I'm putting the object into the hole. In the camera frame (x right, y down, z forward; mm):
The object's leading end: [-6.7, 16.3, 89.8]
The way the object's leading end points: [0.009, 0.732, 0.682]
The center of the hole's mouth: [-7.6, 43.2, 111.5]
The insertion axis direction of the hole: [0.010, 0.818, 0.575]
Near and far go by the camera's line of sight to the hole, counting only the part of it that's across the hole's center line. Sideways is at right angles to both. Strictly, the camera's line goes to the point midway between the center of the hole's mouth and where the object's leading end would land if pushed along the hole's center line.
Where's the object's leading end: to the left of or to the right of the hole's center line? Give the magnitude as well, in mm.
1.0 mm right
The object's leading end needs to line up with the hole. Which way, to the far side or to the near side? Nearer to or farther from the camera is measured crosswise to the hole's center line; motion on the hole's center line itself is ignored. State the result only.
far side
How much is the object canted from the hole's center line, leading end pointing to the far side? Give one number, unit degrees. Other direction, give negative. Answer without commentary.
7.9
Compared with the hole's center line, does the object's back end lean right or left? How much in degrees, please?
0.9° left
